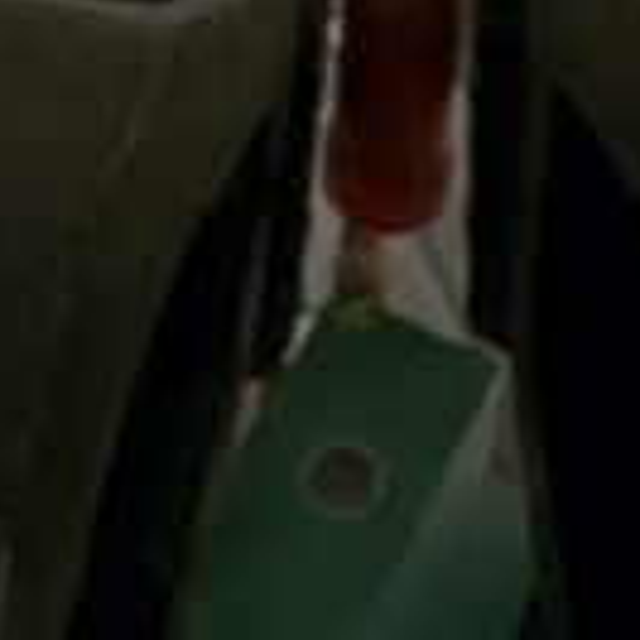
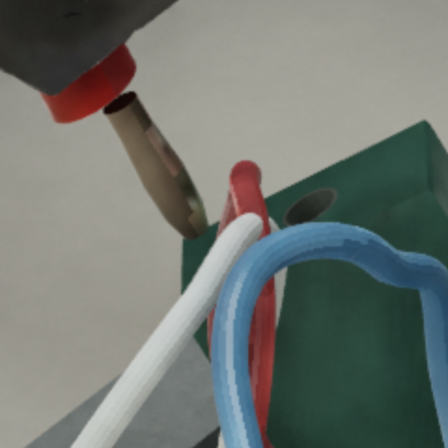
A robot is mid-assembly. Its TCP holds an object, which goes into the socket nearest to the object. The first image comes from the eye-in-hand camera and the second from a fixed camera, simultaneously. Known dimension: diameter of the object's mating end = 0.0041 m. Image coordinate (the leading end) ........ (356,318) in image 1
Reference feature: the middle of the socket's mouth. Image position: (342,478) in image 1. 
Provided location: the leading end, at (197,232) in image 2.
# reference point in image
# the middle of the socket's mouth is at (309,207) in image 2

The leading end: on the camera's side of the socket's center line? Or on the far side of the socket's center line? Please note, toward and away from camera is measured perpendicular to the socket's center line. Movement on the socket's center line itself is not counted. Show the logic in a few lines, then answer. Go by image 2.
Image 2: leading end at (197,232), socket at (309,207)
Image 1: leading end at (356,318), socket at (342,478)
Let g be the gap along the axis, d the offset away from image 2's camera, and s the offset to the right in image 2
s ≈ -9.8 mm
In image 2 it looks 3.4 mm out along the axis: 0.91 g + 0.41 d = 3.4
In image 1 it looks 0.1 mm across the axis (right is positive): 0.99 d - 0.17 s = 0.1
Solving: g = 4.4 mm, d = -1.6 mm
Final answer: camera's side
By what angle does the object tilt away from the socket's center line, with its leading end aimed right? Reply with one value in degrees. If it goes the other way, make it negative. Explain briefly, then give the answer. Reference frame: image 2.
Leading end at (197,232)
10 mm back along its center line: (146,142)
If it were straight, that would be at (141,146)
The difference has a component of 5.6 px right
At about 11.25 px/mm, that's 5.6 / 11.25 = 0.5 mm
Its back end leans asin(0.5 / 10) = 3° that way, so its leading end points left
Final answer: -3
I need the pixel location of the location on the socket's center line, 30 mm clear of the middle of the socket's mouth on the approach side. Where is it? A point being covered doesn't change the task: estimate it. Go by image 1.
(360,239)
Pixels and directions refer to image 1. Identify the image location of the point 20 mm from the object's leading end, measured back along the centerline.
(369,169)
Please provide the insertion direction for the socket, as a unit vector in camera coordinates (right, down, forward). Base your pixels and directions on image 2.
[0.47, 0.77, 0.43]
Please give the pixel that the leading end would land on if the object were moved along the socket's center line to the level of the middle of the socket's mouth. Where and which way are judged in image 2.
(221,271)
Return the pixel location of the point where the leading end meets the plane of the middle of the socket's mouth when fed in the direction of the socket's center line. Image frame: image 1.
(353,350)
